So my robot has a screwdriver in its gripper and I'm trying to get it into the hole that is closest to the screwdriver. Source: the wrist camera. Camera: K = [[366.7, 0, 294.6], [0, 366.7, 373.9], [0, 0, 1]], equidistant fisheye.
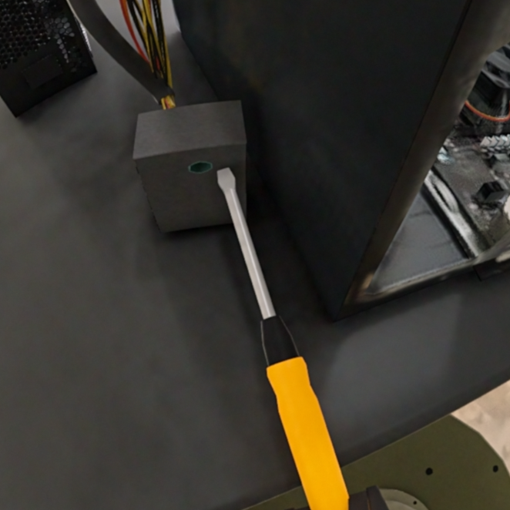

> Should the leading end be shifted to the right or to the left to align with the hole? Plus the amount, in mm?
10.1 mm left
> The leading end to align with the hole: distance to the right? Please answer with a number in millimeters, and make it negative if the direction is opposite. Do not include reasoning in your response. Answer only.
-10.1
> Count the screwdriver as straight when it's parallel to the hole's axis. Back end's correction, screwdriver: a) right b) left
b
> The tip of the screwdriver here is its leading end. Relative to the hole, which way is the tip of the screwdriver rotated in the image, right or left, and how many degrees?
Left, 9 degrees
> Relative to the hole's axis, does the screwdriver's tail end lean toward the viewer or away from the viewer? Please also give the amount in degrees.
6° away
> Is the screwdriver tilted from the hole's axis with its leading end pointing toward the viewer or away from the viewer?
toward
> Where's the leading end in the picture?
(223, 169)
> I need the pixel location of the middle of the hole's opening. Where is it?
(200, 167)
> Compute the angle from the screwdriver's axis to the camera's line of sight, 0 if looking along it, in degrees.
54
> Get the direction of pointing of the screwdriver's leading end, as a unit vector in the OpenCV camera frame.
[-0.31, -0.95, 0.04]
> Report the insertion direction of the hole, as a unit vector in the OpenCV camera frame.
[-0.16, -0.97, 0.17]
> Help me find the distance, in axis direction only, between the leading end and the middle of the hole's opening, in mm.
2.3
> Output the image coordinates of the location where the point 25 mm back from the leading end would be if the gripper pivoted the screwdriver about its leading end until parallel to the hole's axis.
(227, 212)
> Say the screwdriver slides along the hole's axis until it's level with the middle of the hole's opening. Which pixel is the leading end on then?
(222, 166)
